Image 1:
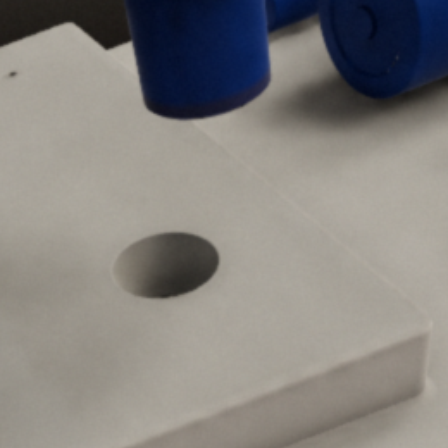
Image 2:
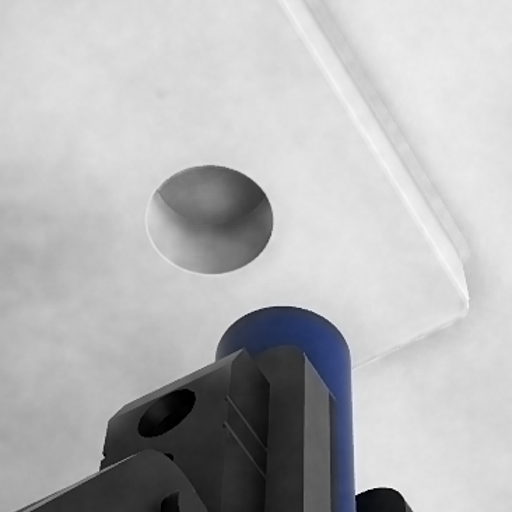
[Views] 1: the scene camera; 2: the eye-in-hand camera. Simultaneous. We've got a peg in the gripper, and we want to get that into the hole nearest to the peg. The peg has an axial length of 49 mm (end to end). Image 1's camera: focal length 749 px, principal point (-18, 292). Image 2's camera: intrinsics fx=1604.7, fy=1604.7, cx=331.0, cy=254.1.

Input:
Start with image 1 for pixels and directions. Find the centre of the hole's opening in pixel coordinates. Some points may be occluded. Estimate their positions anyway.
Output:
(164, 263)

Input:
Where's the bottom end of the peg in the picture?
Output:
(206, 90)

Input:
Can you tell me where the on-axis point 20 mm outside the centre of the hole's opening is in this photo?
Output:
(146, 157)

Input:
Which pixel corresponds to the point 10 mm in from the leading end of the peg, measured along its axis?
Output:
(195, 17)

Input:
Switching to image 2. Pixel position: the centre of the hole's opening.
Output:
(209, 221)

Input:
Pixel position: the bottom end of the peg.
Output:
(283, 360)

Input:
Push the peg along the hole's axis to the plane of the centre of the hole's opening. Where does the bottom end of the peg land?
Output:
(280, 231)

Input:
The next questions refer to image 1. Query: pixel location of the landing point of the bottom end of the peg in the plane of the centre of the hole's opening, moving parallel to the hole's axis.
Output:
(224, 267)

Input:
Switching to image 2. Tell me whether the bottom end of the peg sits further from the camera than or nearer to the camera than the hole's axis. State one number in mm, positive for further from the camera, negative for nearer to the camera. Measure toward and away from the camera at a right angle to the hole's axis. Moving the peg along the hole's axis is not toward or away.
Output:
+1.4

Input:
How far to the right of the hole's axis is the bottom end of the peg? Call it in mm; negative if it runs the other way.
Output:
+9.5

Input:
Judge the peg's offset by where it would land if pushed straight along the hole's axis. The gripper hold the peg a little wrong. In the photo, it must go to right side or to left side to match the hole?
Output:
Left side

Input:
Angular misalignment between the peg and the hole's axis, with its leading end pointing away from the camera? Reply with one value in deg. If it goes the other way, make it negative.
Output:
0

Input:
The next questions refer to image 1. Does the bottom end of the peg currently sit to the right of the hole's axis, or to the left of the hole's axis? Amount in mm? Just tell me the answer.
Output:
Right, 9.1 mm
